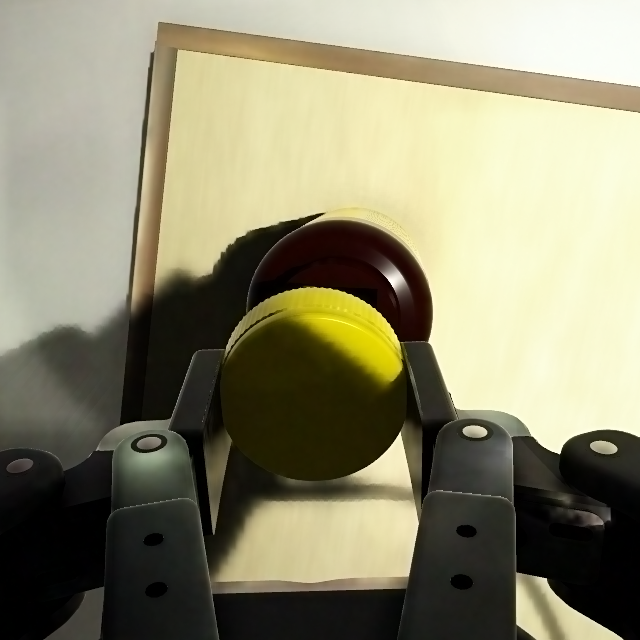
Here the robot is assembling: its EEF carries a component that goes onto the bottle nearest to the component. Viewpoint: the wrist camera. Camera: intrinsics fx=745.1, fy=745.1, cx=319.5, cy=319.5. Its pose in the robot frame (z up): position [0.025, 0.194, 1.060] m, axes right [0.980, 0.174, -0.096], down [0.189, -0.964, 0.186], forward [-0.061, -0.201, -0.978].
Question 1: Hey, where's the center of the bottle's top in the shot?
(332, 329)

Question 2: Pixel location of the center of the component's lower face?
(313, 371)

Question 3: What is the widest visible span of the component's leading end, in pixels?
181 px

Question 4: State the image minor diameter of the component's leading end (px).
162 px

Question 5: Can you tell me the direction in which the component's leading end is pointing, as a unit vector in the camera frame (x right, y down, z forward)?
[-0.01, -0.38, 0.92]

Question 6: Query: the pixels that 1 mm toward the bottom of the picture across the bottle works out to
4.0

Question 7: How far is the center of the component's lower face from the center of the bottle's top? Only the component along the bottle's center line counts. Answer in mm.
Hard to tell when looking along the axis: probably 13 to 32 mm. A side view would help.

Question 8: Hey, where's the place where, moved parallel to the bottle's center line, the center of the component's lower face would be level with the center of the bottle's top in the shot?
(321, 353)

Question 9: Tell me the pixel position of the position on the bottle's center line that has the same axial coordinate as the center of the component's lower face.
(325, 345)

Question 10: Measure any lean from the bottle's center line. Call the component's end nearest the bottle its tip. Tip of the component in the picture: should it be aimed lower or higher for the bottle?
lower

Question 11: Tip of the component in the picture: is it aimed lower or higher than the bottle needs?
higher

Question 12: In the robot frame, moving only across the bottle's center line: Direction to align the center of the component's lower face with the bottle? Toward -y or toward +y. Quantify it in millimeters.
+y, 6 mm

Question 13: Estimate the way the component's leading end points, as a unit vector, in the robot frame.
[-0.14, 0.18, -0.97]

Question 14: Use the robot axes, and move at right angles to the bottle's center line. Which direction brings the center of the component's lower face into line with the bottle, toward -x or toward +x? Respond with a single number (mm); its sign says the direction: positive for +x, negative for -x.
2

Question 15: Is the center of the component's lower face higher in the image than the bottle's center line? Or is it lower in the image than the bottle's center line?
lower

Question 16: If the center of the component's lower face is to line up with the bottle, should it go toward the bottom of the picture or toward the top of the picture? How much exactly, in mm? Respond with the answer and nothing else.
up, 6 mm

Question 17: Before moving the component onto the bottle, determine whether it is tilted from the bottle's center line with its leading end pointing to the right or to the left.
left

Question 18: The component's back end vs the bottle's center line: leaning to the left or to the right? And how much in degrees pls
right, 6 deg

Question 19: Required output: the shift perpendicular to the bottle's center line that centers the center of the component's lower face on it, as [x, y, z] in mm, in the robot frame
[1.6, 6.3, 0.0]
